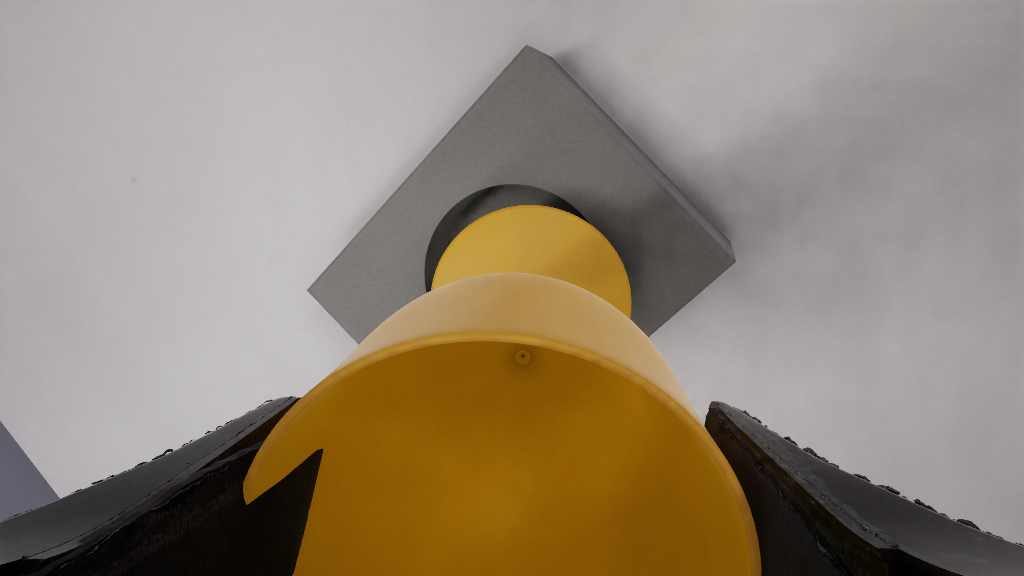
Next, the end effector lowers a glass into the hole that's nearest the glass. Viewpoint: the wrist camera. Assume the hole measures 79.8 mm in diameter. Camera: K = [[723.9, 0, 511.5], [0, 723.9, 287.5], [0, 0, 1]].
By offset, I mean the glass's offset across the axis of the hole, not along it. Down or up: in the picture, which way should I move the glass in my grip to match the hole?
up

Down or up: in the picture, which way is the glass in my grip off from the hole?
down

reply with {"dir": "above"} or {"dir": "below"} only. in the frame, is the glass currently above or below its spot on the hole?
{"dir": "below"}

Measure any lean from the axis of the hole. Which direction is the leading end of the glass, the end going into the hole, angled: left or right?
left

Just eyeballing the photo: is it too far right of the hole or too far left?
It's too far right.

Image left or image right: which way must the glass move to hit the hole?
Image left

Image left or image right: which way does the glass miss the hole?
Image right
